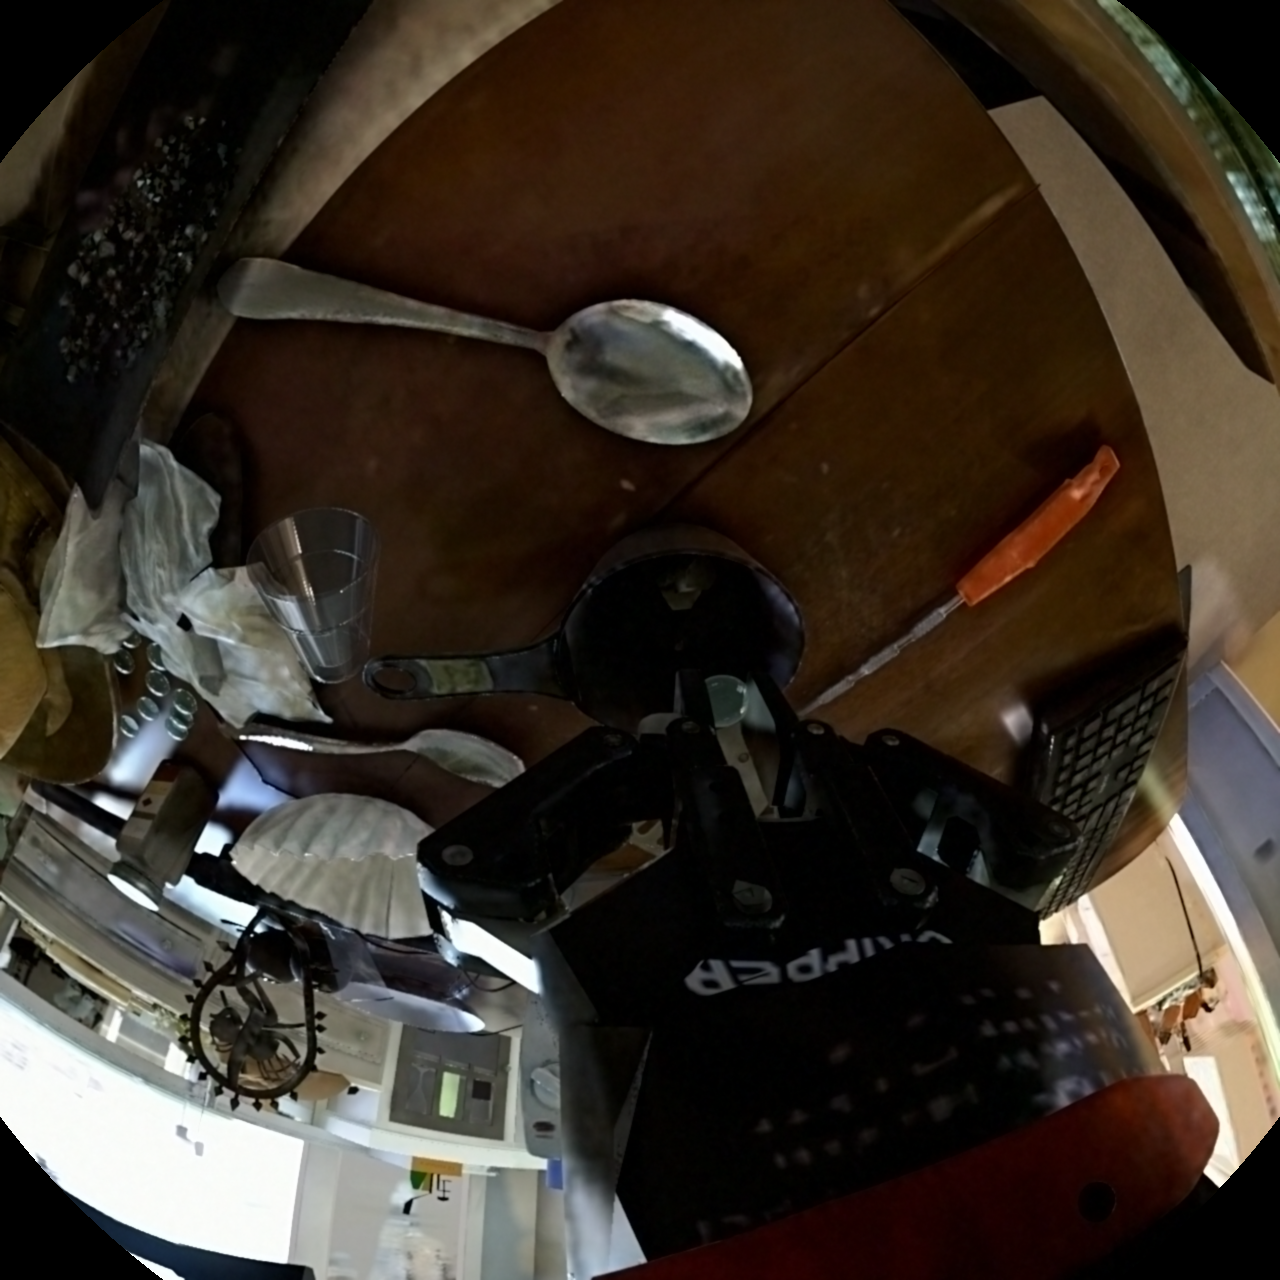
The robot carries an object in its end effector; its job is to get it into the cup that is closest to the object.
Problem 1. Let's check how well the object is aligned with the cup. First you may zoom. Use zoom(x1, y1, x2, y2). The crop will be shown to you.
zoom(520, 410, 990, 880)
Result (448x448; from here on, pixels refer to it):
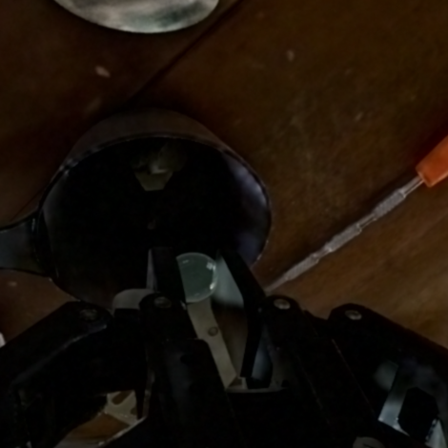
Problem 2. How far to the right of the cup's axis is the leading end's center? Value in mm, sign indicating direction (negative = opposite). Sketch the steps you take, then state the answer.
Leading end at (190, 271), cup at (154, 237)
Gap along the axis ≈ 21.6 mm
Pushed straight in, it lands at (182, 230)
Its miss has a component of 28.7 px to the right
Scale that way ≈ 2.73 px/mm
Offset = 28.7 / 2.73 = 10.5 mm
Final answer: 10.5
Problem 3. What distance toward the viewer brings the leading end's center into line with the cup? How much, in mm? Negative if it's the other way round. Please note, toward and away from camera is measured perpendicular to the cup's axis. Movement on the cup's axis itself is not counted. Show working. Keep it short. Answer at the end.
Leading end at (190, 271), cup at (154, 237)
Gap along the axis ≈ 21.6 mm
Pushed straight in, it lands at (182, 230)
Its miss has a component of 2.6 px toward the viewer
Scale that way ≈ 2.12 px/mm
Offset = 2.6 / 2.12 = 1.2 mm
Final answer: -1.2
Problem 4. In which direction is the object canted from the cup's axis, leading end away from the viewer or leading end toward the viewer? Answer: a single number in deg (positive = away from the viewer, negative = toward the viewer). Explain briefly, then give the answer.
Leading end at (190, 271)
10 mm back along its center line: (193, 291)
If it were straight, that would be at (193, 292)
The difference has a component of 1.3 px toward the viewer
At about 2.18 px/mm, that's 1.3 / 2.18 = 0.6 mm
Its back end leans asin(0.6 / 10) = 3° that way, so its leading end points away from the viewer
Final answer: 3
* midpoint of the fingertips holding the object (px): (189, 274)
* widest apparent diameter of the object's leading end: 54 px
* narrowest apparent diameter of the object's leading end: 41 px
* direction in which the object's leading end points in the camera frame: [0.00, -0.56, 0.83]
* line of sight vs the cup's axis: 40°
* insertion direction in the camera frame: [-0.01, -0.60, 0.80]
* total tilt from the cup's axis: 3°
